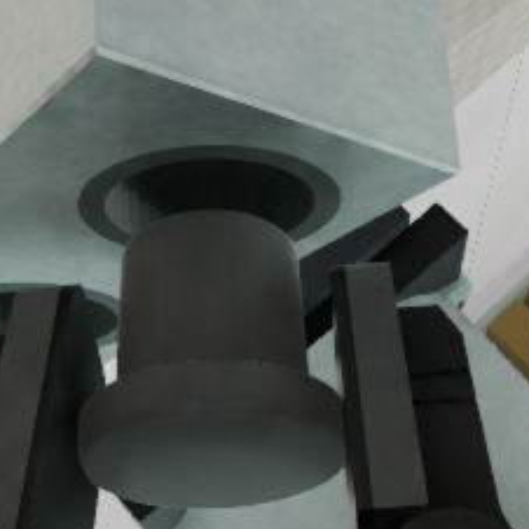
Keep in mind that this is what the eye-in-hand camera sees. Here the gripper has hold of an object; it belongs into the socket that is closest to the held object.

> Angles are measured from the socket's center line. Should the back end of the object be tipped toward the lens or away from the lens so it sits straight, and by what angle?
Away from the lens, 9°
